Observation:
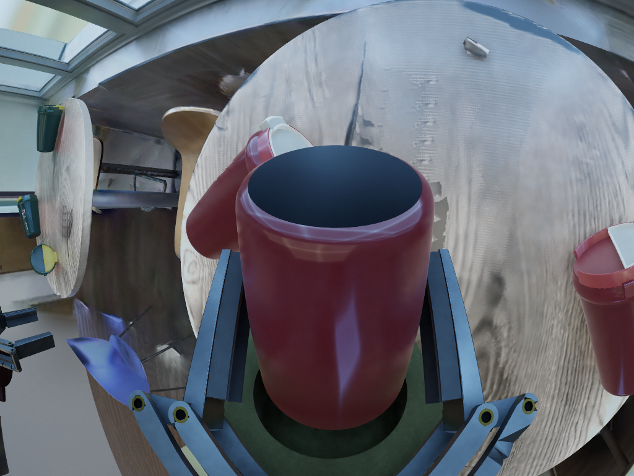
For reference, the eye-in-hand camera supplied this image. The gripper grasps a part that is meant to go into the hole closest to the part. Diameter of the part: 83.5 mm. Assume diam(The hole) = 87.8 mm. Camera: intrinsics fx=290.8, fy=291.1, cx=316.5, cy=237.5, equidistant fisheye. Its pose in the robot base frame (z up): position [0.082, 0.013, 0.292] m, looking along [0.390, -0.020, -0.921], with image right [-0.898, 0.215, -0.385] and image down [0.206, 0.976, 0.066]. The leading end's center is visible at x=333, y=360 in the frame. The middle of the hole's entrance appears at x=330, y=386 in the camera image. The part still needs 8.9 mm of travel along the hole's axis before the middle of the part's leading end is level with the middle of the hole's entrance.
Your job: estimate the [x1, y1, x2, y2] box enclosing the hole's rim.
[253, 329, 407, 458]
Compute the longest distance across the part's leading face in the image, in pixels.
145
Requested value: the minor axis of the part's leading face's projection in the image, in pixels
125
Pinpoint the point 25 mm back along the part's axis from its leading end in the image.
x=334, y=337
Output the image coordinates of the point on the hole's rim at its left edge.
x=254, y=383
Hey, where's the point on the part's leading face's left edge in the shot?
x=261, y=358
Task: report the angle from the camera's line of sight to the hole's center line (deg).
29.8
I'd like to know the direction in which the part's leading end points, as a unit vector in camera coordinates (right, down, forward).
[0.04, 0.78, 0.63]
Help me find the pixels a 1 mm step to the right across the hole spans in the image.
1.8
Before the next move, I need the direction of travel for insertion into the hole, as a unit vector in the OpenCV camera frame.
[0.04, 0.86, 0.51]
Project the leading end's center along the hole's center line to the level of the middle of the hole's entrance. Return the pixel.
x=333, y=368
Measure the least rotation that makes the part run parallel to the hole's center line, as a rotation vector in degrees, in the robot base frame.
[7, -1, 3]
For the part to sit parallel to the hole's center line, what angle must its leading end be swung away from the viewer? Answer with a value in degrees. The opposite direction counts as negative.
-7.8
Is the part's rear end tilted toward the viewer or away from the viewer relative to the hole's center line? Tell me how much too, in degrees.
7.8 degrees toward
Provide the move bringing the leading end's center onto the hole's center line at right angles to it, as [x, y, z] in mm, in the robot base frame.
[-0.8, 6.0, 11.0]
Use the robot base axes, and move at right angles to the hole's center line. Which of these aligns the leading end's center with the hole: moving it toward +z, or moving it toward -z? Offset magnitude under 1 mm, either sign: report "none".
+z
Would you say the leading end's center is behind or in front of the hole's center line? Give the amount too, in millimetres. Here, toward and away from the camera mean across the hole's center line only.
12.5 mm behind
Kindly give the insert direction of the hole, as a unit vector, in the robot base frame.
[0.34, 0.83, -0.43]
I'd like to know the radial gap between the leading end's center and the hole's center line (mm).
12.6
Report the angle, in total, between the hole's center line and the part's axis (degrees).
7.8
